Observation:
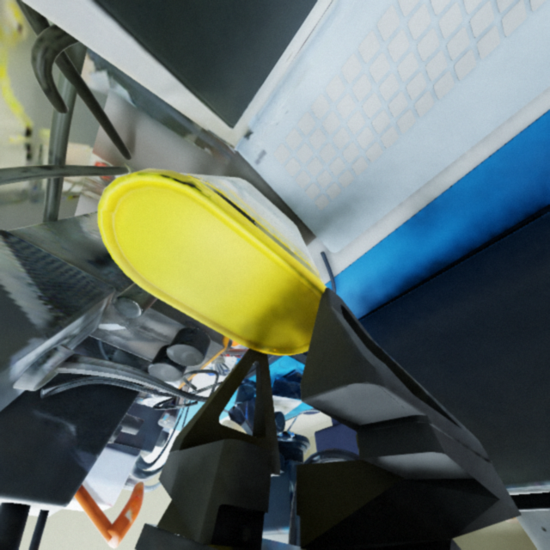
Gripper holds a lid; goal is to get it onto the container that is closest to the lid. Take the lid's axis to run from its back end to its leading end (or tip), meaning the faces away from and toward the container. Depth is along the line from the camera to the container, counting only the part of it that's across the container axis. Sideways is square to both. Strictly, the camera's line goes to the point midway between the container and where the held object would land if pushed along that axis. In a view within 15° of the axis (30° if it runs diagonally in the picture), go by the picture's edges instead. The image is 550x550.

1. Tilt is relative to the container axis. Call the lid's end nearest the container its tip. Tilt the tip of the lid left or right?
Left
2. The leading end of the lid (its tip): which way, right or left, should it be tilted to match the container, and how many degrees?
Left, 2°
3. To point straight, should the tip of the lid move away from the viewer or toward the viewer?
away
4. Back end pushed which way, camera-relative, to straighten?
Toward the camera.
